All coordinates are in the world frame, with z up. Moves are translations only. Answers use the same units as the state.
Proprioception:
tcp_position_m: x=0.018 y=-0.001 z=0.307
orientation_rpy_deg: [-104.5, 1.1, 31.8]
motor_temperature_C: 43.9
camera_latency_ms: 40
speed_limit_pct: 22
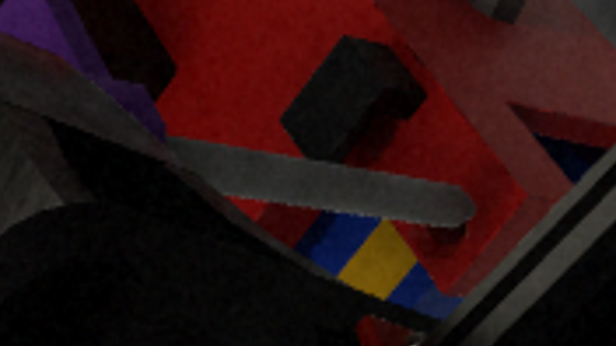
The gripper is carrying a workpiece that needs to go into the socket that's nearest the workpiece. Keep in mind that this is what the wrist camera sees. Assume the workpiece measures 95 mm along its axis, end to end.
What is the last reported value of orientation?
[-104.5, 1.1, 31.8]
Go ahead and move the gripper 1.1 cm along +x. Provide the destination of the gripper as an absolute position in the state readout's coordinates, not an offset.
x=0.029 y=-0.001 z=0.307
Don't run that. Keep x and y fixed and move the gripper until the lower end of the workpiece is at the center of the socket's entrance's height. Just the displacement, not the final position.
x=0.000 y=0.000 z=-0.001
